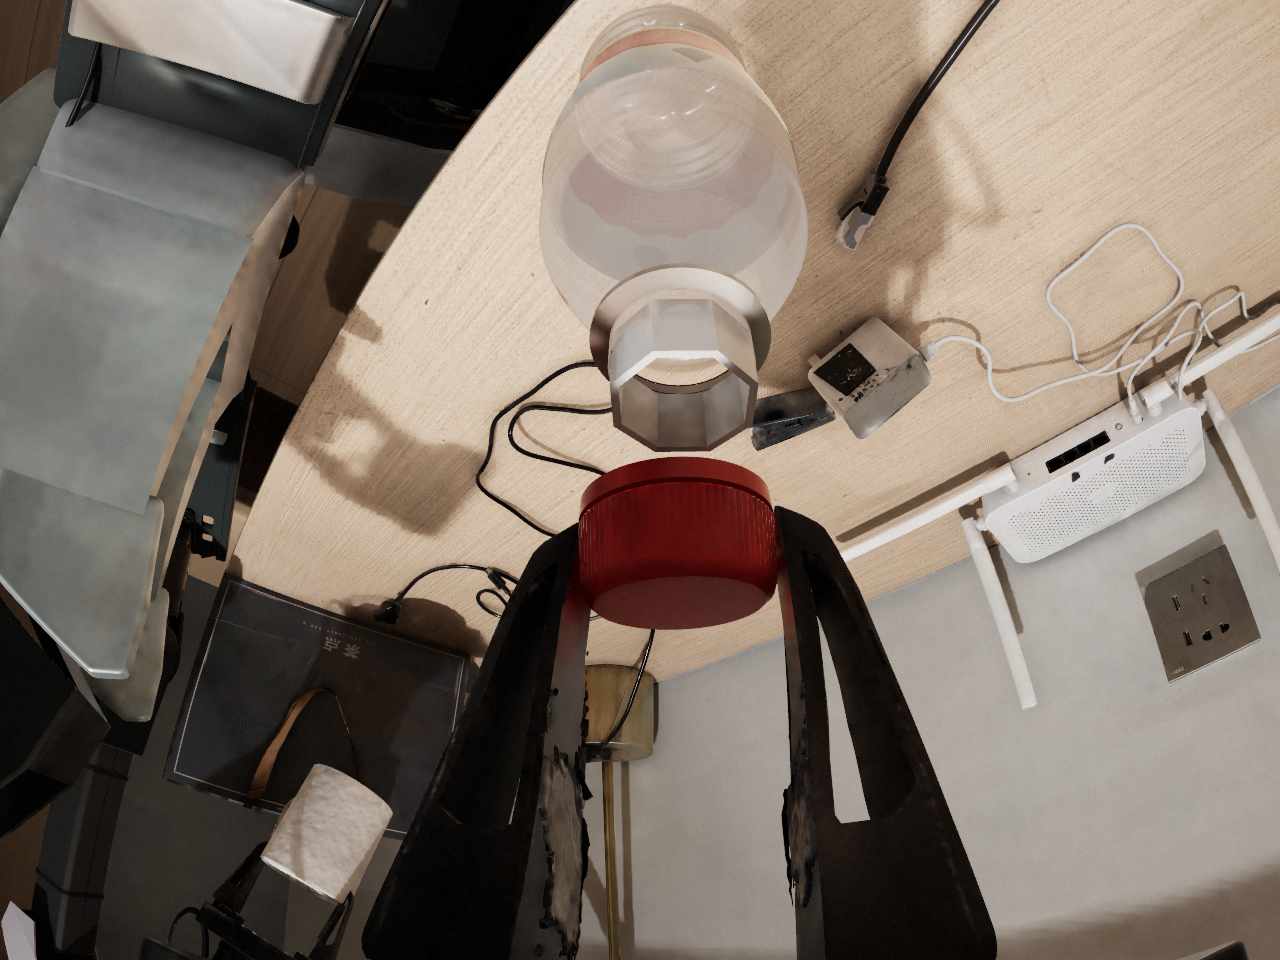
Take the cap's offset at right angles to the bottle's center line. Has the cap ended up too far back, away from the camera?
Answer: Yes
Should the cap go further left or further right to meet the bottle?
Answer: right
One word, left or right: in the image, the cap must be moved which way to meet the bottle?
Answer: right
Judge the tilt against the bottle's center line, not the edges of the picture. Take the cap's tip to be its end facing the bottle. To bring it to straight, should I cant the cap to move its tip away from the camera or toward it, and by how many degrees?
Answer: Tip away from the camera, 8°
